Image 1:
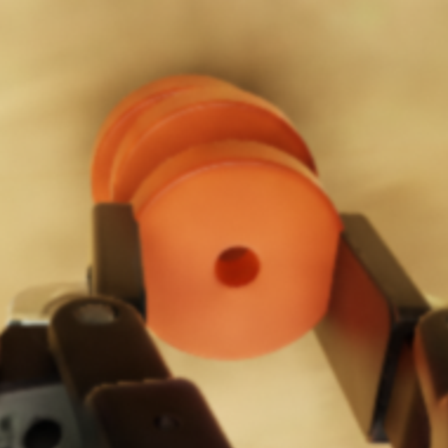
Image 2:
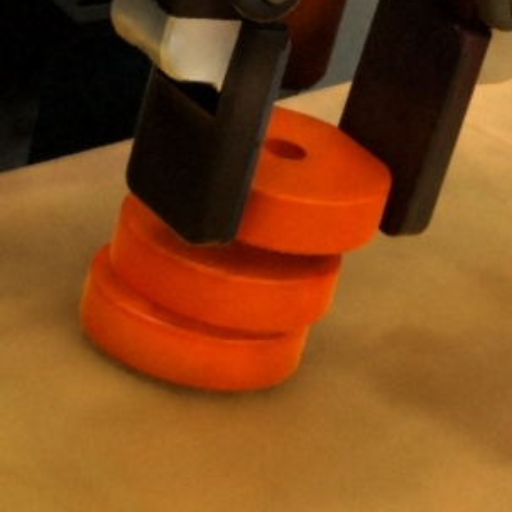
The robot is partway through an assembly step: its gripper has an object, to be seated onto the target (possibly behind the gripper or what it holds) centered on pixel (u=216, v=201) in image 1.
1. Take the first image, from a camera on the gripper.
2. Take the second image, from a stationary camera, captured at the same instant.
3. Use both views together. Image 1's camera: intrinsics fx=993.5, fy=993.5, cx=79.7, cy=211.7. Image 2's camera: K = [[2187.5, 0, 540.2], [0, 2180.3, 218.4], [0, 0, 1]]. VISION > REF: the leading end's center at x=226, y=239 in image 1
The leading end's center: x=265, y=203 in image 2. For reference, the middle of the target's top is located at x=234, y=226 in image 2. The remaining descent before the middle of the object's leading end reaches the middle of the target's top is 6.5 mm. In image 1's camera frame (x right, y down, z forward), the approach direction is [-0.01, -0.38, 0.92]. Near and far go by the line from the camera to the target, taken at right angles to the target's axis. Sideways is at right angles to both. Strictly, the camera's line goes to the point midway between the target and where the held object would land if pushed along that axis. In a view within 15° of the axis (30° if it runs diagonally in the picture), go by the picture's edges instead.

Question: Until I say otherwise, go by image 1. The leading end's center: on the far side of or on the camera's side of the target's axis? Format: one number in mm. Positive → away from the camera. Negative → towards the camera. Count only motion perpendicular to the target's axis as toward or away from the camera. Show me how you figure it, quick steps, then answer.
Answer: Image 1: leading end at x=226, y=239, target at x=216, y=201
Image 2: leading end at x=265, y=203, target at x=234, y=226
Let g be the gap along the axis, d the offset away from image 1's camera, and s the offset to the right in image 1
s ≈ -0.5 mm
In image 1 it looks 6.7 mm out along the axis: 0.4 g + 0.92 d = 6.7
In image 2 it looks 4.9 mm out along the axis: 0.92 g - 0.18 d + 0.36 s = 4.9
Solving: g = 6.4 mm, d = 4.5 mm
Answer: 4.5

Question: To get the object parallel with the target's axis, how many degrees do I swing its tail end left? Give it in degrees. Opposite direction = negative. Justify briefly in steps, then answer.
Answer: Leading end at x=226, y=239
10 mm back along its center line: x=235, y=265
If it were straight, that would be at x=235, y=264
The difference has a component of 0.6 px left
At about 6.17 px/mm, that's 0.6 / 6.17 = 0.1 mm
Its tail end leans asin(0.1 / 10) = 1° that way, so its leading end points right
Answer: -1
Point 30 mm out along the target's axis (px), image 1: x=243, y=276
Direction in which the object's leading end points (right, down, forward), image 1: [0.00, -0.39, 0.92]
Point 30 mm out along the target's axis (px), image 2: x=280, y=59
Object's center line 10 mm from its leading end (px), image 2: x=281, y=148
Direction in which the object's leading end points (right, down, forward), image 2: [-0.30, 0.88, 0.37]
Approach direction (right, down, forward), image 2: [-0.29, 0.89, 0.36]
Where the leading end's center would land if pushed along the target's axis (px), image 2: x=255, y=238
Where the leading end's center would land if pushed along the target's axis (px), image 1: x=221, y=224
